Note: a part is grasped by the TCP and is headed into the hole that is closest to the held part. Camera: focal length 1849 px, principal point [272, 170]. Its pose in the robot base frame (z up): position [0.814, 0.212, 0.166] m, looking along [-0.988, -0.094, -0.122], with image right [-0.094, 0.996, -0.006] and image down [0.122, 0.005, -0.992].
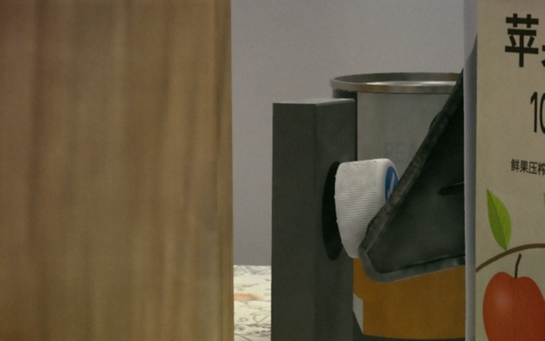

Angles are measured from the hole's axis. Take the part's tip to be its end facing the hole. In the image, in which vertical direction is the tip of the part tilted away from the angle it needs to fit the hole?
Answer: Down
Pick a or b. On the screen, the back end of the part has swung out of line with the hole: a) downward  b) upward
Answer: b
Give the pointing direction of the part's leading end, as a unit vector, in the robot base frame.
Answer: [-0.18, -0.97, -0.14]
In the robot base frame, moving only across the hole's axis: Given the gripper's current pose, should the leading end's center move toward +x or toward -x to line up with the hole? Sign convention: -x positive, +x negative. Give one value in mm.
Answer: 0.3
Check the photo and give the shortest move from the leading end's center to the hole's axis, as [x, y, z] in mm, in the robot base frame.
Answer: [-0.3, 0.1, -0.3]
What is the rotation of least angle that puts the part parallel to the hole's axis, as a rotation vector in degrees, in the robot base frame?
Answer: [-8, 2, -1]
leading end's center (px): [347, 210]
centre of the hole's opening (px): [335, 210]
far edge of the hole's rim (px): [347, 211]
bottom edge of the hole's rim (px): [333, 260]
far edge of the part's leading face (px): [358, 210]
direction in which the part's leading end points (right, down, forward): [-0.95, 0.11, 0.28]
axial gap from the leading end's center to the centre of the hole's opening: 4.0 mm
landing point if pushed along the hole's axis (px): [334, 209]
